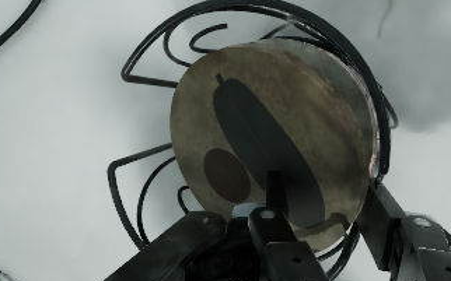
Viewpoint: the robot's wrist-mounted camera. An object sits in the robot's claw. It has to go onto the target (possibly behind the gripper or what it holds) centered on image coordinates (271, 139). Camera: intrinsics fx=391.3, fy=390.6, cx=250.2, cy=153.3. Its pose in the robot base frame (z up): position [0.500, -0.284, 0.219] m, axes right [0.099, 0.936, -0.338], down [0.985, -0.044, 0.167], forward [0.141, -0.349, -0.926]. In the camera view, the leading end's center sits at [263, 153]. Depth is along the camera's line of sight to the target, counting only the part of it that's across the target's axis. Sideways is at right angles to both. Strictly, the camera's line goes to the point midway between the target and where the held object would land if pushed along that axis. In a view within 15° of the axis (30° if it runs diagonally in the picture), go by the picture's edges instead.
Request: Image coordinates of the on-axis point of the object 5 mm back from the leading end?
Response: [257, 157]
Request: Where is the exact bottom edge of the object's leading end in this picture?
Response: [316, 243]
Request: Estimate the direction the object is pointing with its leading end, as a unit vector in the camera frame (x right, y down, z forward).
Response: [0.56, -0.40, 0.72]
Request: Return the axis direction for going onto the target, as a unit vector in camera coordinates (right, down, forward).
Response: [0.34, -0.17, 0.93]
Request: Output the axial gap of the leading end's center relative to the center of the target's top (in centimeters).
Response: 2.07
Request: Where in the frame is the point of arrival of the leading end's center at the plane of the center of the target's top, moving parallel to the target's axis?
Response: [275, 146]
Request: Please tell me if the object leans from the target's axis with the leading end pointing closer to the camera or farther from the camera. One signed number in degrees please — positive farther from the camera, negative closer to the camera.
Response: -21
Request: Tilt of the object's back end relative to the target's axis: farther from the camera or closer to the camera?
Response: Farther
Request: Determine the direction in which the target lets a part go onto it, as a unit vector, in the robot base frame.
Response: [0.00, 0.00, -1.00]
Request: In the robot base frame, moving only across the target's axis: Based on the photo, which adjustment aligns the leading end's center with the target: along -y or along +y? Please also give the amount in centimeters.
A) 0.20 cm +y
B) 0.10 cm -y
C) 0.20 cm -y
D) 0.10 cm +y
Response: C
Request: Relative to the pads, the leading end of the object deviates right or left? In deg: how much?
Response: 33° right
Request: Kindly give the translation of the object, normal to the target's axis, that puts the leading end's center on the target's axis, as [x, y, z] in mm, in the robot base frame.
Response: [-3.7, -2.0, 0.0]
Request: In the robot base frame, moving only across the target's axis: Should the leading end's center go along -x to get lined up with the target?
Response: Yes
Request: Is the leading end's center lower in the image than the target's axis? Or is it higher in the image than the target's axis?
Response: Lower
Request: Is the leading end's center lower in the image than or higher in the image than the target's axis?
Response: Lower
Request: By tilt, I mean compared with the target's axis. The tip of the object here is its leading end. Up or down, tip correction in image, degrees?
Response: Down 6°
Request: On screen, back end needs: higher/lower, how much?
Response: Higher, 6°
